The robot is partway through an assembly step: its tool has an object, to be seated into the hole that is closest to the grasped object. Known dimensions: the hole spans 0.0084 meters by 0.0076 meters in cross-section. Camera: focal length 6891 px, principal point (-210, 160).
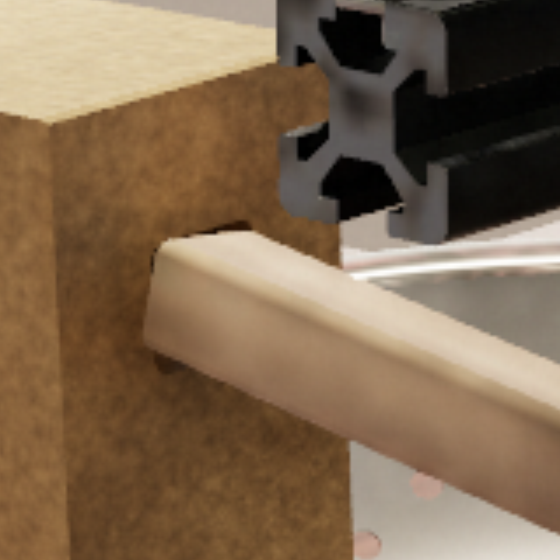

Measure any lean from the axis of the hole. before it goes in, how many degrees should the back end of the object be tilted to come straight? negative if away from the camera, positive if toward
+2.5°

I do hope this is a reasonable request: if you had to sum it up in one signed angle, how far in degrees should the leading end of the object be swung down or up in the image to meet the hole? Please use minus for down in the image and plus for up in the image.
-8.7°

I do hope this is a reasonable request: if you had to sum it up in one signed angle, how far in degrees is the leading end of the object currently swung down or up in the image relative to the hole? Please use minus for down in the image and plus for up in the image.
+8.7°

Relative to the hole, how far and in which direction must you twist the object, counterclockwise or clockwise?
Twist it 6.6° counterclockwise.

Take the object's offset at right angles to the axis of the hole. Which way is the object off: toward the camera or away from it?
Toward the camera, 2.2 mm.

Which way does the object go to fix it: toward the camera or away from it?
Away from the camera, 2.2 mm.
